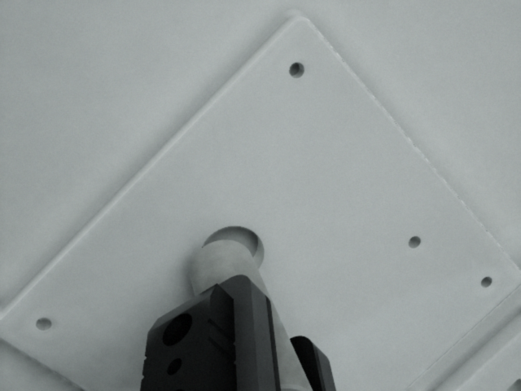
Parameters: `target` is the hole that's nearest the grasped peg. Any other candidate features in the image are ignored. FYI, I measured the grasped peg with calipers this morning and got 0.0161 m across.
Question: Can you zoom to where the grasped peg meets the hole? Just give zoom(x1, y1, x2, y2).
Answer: zoom(100, 150, 280, 330)
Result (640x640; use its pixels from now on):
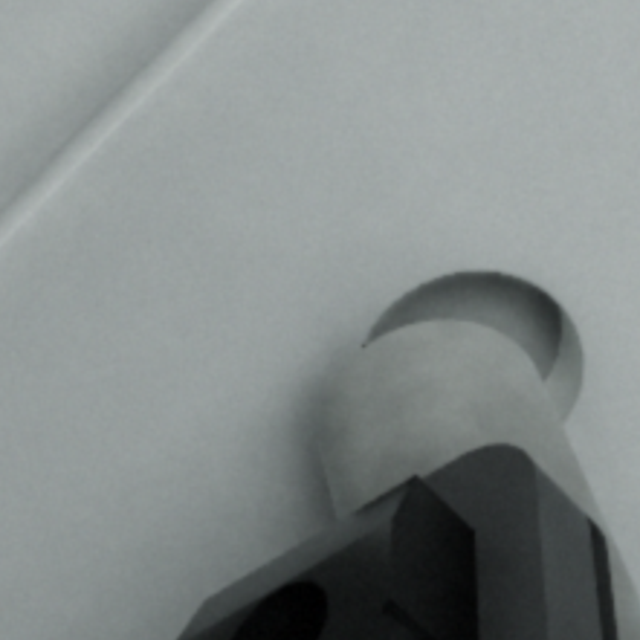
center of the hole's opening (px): (470, 379)
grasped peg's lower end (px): (431, 416)
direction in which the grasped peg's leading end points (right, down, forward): [-0.25, -0.43, 0.87]
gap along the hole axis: 0.0089 m
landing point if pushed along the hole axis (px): (412, 360)
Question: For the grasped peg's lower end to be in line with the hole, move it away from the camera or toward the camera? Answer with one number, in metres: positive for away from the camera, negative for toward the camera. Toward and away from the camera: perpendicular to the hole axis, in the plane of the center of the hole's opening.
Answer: 0.0032
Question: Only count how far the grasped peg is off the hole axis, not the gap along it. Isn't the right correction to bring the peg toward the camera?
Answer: No
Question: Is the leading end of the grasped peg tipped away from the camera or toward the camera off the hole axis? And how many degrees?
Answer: toward, 6 degrees
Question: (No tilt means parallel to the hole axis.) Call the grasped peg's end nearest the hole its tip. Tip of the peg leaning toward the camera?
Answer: Yes
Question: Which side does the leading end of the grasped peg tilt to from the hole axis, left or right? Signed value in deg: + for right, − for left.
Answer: 0
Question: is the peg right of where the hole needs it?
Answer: no
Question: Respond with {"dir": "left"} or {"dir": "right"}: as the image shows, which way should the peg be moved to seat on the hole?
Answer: {"dir": "right"}
